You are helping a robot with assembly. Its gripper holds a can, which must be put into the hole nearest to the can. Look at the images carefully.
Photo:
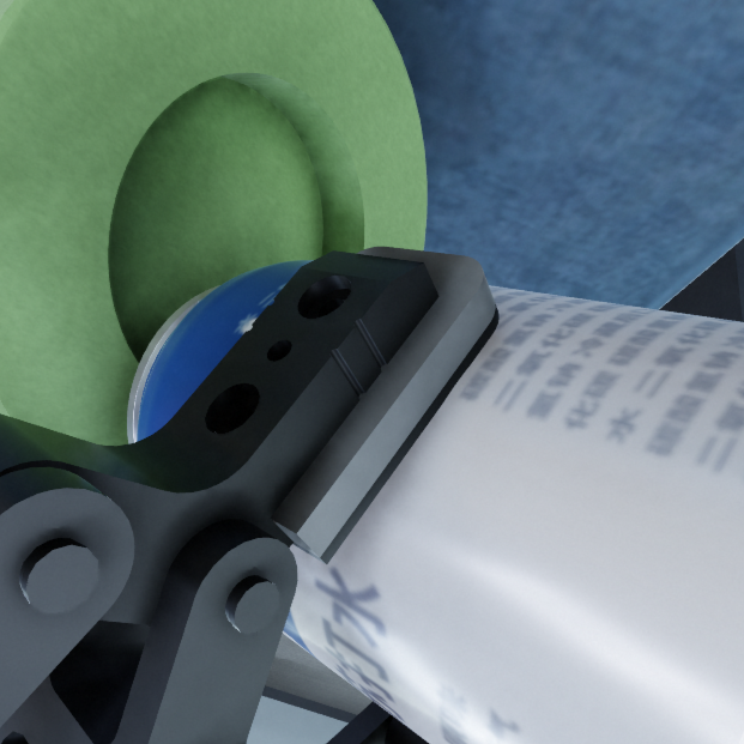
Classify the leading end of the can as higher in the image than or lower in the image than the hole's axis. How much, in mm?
lower, 31.0 mm
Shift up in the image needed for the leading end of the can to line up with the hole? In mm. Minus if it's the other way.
31.0
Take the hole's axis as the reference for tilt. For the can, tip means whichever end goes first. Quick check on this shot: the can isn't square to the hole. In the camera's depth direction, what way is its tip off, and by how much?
Away from the camera, 4°
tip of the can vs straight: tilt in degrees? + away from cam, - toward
+4°
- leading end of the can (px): (239, 406)
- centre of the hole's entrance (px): (257, 257)
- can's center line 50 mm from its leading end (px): (421, 481)
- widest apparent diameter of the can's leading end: 248 px
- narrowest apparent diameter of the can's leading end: 192 px
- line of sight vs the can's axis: 40 degrees
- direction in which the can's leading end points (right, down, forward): [-0.67, -0.28, 0.68]
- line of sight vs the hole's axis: 41 degrees
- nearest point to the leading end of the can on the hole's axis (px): (272, 261)
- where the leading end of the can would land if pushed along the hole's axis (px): (225, 399)
